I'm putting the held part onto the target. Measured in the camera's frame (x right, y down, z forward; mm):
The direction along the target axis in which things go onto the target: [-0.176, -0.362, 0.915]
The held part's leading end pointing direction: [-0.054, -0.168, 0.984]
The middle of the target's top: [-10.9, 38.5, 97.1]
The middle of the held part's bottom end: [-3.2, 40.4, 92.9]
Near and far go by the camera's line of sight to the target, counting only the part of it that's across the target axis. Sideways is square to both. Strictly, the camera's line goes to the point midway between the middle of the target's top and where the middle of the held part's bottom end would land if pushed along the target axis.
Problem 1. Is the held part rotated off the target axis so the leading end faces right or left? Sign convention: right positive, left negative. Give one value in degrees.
6
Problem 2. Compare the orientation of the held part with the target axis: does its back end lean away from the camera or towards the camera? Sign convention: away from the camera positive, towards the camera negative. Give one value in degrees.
-12
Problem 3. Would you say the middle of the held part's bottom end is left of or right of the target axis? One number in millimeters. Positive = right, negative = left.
6.7
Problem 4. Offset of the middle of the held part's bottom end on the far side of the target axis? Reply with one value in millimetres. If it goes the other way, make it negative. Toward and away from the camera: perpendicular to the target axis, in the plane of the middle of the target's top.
0.8
